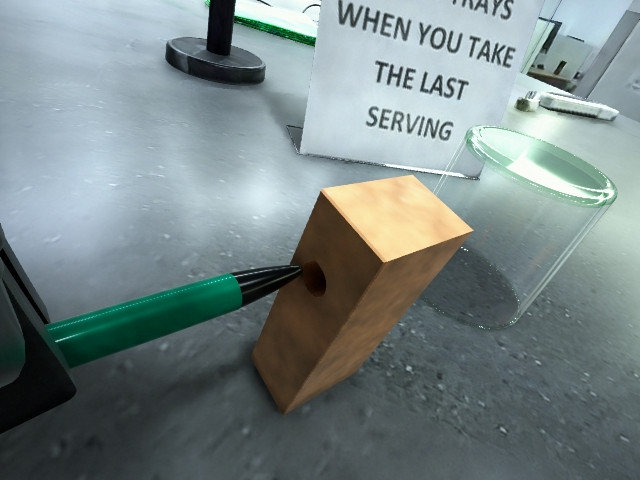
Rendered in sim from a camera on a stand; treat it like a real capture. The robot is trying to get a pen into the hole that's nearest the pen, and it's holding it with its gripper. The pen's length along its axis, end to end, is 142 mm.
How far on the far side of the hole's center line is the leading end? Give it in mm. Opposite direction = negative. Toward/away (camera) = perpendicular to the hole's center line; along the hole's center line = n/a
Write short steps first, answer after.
Leading end at (298, 270), hole at (314, 278)
Gap along the axis ≈ 0.3 mm
Pushed straight in, it lands at (299, 270)
Its miss has a component of 11.7 px away from the camera
Scale that way ≈ 1.91 px/mm
Offset = 11.7 / 1.91 = 6.1 mm
Answer: +6.1
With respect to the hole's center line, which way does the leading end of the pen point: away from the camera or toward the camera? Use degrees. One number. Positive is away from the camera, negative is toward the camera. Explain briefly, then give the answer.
Leading end at (298, 270)
50 mm back along its center line: (116, 328)
If it were straight, that would be at (114, 327)
The difference has a component of 1.4 px toward the camera
At about 0.65 px/mm, that's 1.4 / 0.65 = 2.2 mm
Its back end leans asin(2.2 / 50) = 3° that way, so its leading end points away from the camera
Answer: +3
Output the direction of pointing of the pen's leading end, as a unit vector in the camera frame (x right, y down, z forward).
[0.74, -0.20, 0.64]
